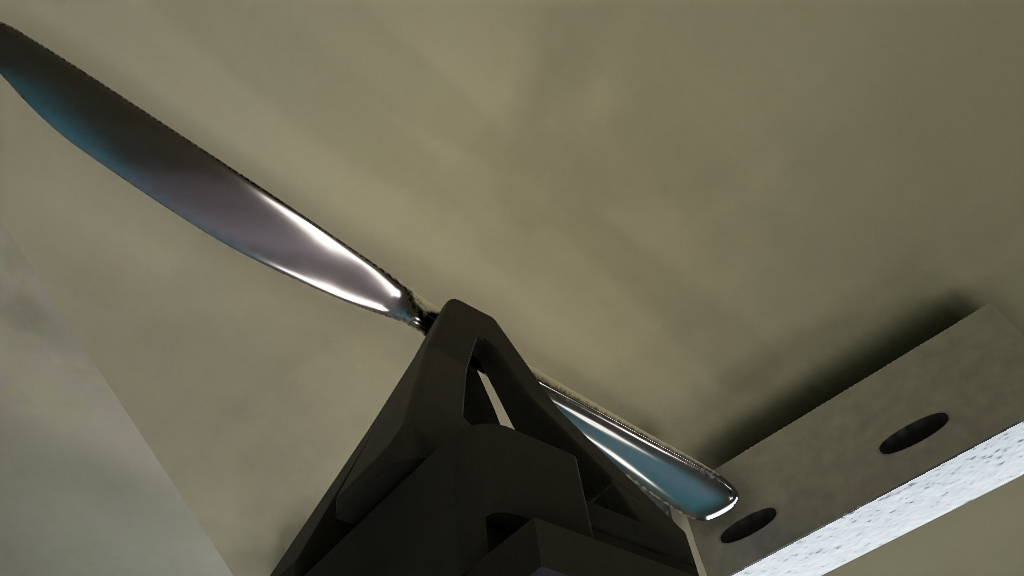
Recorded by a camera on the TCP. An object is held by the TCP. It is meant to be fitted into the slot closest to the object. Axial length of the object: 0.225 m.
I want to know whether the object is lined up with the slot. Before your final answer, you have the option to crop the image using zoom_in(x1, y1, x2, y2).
zoom_in(600, 316, 860, 576)
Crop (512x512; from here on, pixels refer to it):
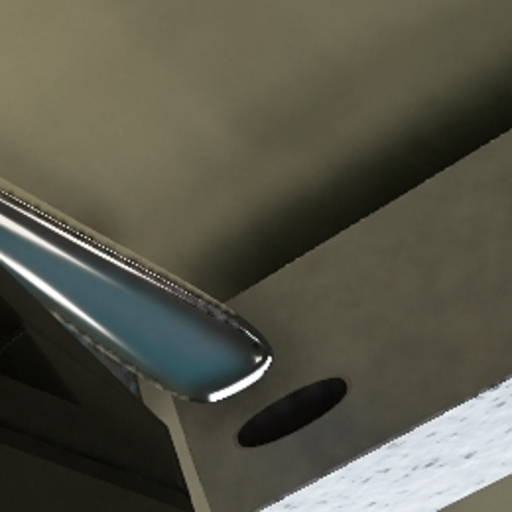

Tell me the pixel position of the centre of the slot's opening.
[291, 413]

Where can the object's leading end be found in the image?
[246, 383]

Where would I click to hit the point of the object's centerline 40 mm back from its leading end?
[55, 260]

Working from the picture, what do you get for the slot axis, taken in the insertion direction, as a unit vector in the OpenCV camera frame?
[0.70, 0.51, 0.51]

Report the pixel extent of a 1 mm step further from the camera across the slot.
5.9

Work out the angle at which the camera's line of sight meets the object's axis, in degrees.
50°

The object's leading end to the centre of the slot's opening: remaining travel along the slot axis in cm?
0.5 cm

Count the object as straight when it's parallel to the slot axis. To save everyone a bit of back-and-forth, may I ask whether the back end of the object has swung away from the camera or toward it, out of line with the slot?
Away

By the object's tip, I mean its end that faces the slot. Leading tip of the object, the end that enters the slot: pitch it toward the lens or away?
Away

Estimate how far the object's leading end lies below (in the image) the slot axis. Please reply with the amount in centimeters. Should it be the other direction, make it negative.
0.0

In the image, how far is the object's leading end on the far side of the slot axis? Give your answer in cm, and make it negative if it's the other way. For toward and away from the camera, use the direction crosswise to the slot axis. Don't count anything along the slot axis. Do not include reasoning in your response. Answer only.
+0.6

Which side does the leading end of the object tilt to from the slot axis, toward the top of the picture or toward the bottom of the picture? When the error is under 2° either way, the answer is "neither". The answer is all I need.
neither

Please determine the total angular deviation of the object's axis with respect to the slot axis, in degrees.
13°
